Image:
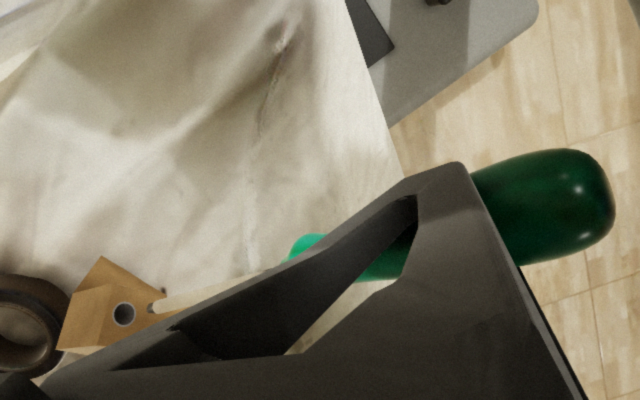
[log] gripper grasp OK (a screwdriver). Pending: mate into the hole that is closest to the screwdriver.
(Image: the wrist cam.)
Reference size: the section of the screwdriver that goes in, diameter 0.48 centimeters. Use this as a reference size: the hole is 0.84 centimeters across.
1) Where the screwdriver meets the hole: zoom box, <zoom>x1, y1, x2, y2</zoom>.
<zoom>70, 210, 230, 370</zoom>
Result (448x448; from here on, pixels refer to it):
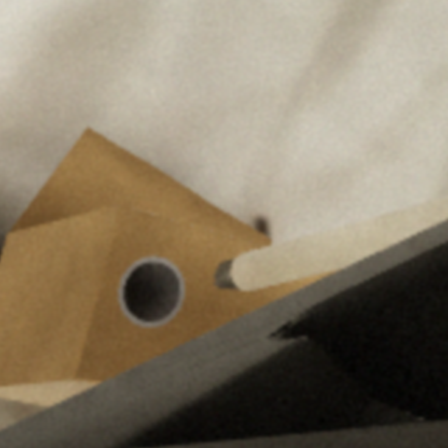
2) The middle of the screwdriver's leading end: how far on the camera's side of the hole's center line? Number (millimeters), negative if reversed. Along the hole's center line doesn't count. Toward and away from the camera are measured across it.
+3
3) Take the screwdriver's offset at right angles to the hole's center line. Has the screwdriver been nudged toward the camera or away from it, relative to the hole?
Toward it
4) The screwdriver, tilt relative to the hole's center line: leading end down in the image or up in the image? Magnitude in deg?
3° down
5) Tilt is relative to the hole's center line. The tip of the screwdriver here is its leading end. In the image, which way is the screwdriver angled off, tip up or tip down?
Tip down
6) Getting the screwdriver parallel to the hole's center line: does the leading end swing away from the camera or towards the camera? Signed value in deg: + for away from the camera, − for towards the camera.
0
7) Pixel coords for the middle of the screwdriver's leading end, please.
x=217, y=279
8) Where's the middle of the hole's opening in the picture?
x=152, y=291
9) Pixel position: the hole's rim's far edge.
x=180, y=286
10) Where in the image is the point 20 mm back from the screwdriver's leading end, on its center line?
x=308, y=255
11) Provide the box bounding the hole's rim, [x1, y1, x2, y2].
[123, 261, 180, 322]
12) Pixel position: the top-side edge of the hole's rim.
x=149, y=261
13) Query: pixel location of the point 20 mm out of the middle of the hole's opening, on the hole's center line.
x=230, y=278
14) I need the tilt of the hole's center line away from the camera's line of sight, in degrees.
29
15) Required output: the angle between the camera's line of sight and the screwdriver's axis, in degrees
31
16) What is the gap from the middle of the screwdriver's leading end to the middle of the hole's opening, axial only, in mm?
23
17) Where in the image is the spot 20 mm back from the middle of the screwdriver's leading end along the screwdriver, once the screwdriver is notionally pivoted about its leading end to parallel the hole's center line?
x=308, y=264
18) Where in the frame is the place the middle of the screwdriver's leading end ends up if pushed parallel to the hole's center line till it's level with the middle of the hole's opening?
x=129, y=295
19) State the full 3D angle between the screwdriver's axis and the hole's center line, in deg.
3
